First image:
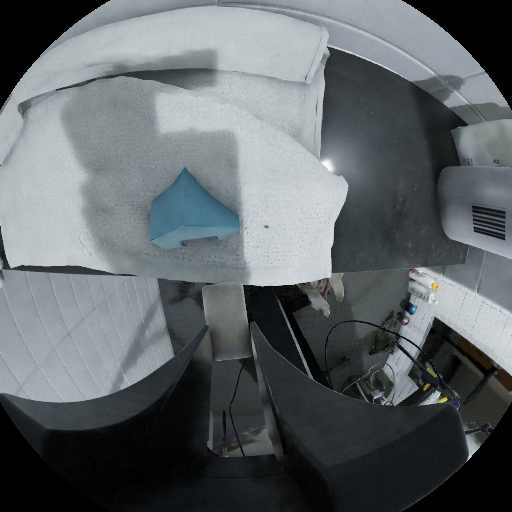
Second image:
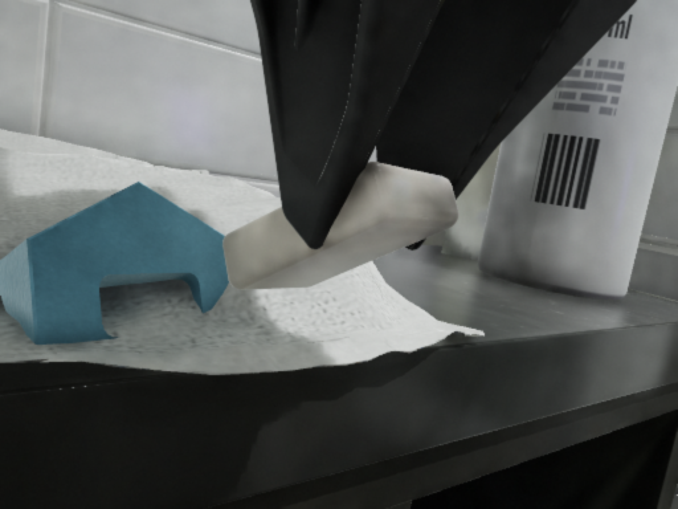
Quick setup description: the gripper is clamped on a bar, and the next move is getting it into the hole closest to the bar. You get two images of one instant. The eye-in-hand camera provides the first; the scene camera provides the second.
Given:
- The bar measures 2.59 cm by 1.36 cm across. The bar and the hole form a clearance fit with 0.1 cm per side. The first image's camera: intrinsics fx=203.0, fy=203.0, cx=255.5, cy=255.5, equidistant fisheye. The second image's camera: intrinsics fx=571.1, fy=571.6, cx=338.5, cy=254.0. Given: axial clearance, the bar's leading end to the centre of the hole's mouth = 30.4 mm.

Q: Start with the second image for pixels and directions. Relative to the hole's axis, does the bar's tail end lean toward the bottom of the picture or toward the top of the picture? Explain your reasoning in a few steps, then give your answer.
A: Leading end at x=264, y=263
30 mm back along its center line: x=353, y=223
If it were straight, that would be at x=353, y=229
The difference has a component of 5.9 px toward the top of the picture
At about 4.88 px/mm, that's 5.9 / 4.88 = 1.2 mm
Its tail end leans asin(1.2 / 30) = 2° that way, so its leading end points toward the bottom of the picture
So: Up
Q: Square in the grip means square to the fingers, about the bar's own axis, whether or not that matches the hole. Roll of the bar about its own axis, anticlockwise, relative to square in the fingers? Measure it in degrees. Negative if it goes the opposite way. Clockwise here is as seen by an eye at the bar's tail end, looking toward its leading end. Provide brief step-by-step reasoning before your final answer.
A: Across its leading end, its midline runs from x=260, y=238 to x=269, y=289
Square in the fingers, that would run from x=260, y=238 to x=269, y=288
So it's rolled about 0°
So: 0
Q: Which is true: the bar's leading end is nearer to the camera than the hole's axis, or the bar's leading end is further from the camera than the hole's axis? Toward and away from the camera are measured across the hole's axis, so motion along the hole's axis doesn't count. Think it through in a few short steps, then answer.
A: The second image: leading end at x=264, y=263, hole at x=154, y=302
The first image: leading end at x=222, y=283, hole at x=198, y=241
Let g be the gap along the axis, d the offset away from the second image's camera, and s the offset downward in the second image
s ≈ 0.9 mm
In the second image it looks 26.7 mm out along the axis: 0.48 g + 0.88 d - 0.01 s = 26.7
In the first image it looks 27.7 mm out along the axis: 0.96 g - 0.13 d + 0.24 s = 27.7
Solving: g = 30.5 mm, d = 13.7 mm
So: Further
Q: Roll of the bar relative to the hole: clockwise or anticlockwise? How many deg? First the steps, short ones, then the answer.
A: Across its leading end, its midline runs from x=260, y=238 to x=269, y=289
Matched to the hole, that would run from x=260, y=238 to x=269, y=288
So it's rolled about 1° clockwise
So: Clockwise, 1 degree
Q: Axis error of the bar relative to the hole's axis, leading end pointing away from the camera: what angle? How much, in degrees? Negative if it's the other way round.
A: -2
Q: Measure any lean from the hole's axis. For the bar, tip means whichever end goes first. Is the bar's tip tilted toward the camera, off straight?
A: Yes.
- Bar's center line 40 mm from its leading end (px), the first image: x=231, y=346
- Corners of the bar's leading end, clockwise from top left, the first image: x=201, y=285, x=241, y=280, x=241, y=282, x=205, y=287
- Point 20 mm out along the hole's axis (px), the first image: x=201, y=270
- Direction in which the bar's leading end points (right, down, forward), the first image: [-0.15, -0.96, 0.22]
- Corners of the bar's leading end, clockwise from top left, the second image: x=217, y=236, x=297, y=241, x=306, y=288, x=225, y=290
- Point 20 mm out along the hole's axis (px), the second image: x=194, y=287
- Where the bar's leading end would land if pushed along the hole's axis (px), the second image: x=198, y=289
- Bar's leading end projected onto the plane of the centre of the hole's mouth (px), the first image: x=217, y=237
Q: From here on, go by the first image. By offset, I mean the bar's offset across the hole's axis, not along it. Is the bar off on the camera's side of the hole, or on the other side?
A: the camera's side
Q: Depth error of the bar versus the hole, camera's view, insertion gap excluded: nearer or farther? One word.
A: nearer
